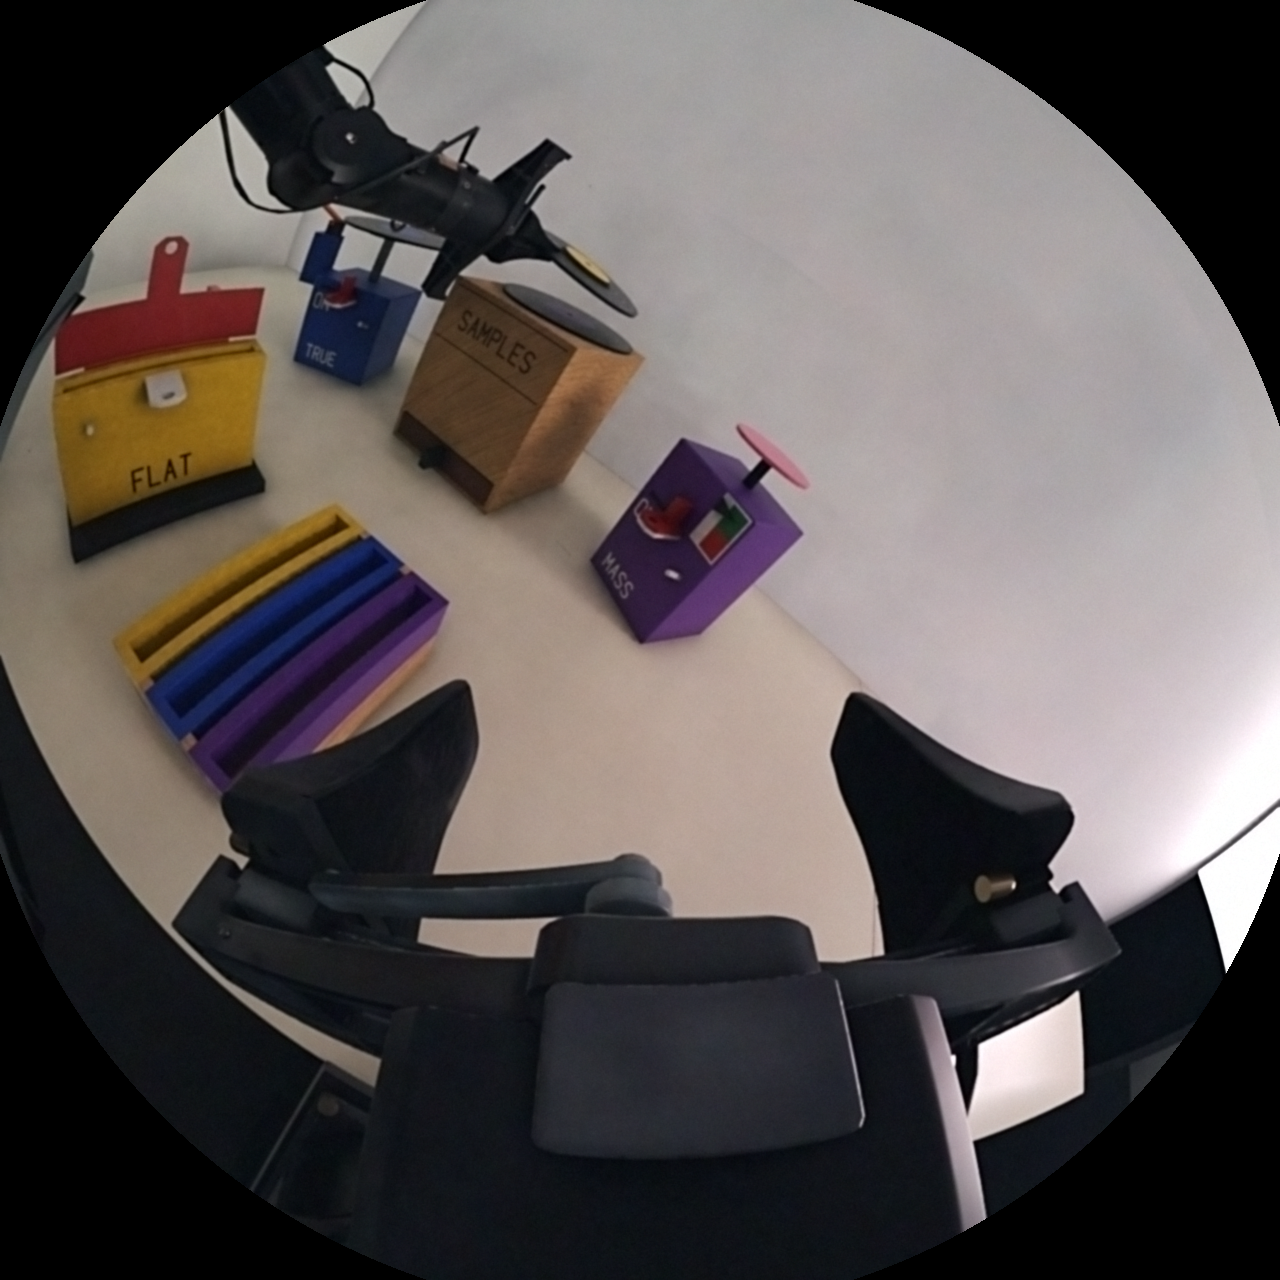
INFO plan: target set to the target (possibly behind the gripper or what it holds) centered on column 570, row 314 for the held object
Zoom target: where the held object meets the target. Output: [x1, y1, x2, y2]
[390, 160, 660, 430]
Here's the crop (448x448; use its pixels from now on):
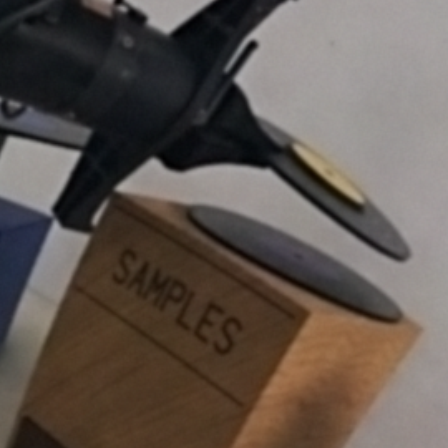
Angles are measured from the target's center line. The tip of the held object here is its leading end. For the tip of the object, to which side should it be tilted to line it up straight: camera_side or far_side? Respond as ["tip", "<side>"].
["tip", "camera_side"]
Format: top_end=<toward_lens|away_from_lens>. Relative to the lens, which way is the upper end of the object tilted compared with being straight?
top_end=toward_lens
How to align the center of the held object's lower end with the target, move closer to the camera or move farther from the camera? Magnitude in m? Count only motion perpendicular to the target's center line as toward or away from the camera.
Hard to tell from this view: somewhere between 0.0320 m closer and 0.0030 m closer. A closer look or another angle would help.
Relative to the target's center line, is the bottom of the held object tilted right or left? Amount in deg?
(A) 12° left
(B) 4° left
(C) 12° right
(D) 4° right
A
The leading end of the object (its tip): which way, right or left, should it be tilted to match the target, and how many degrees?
Right, 12°
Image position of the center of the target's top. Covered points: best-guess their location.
[299, 256]
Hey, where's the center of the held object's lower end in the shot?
[318, 182]
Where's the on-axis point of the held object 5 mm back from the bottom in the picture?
[324, 177]
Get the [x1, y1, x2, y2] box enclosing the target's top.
[188, 203, 403, 319]
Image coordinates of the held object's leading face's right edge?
[407, 258]
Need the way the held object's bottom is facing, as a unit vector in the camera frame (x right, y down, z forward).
[-0.71, 0.43, 0.55]
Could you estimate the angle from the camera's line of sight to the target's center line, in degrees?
81°
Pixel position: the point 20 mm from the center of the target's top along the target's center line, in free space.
[316, 230]
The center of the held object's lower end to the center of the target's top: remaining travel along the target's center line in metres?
0.0462 m
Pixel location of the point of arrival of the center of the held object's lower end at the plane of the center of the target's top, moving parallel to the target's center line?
[280, 243]
